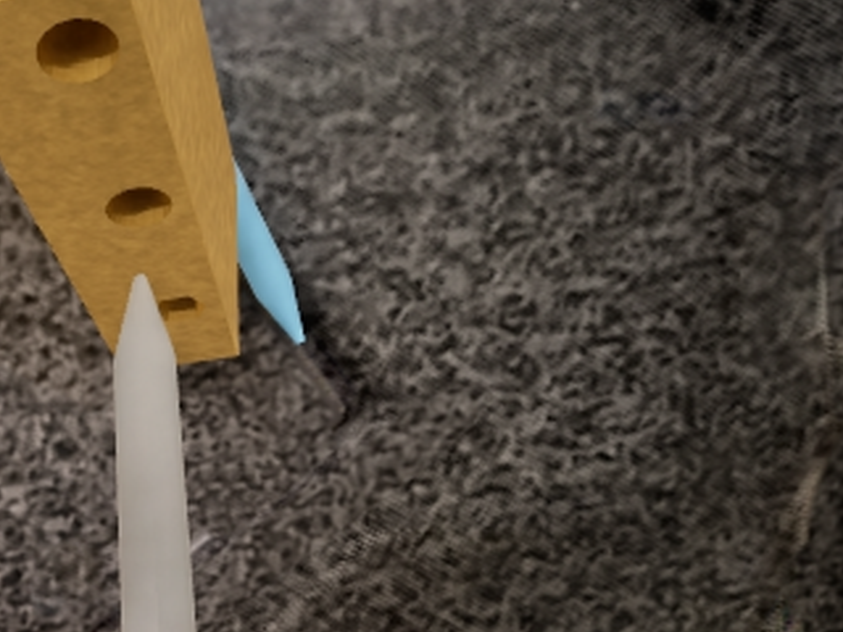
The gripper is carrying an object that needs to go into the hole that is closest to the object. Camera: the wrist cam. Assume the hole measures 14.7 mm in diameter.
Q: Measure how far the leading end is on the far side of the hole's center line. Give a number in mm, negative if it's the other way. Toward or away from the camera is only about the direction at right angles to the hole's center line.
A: 0
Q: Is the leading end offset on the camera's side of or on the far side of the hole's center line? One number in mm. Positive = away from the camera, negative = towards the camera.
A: 0
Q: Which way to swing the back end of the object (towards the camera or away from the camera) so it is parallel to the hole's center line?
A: Away
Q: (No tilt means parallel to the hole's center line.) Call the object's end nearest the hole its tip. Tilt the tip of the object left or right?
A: Right
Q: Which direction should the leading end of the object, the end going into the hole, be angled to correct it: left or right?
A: right
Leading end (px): (140, 279)
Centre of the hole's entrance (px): (138, 208)
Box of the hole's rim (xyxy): [105, 187, 172, 227]
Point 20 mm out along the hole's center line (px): (138, 293)
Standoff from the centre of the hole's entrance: 17 mm
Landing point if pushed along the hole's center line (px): (140, 207)
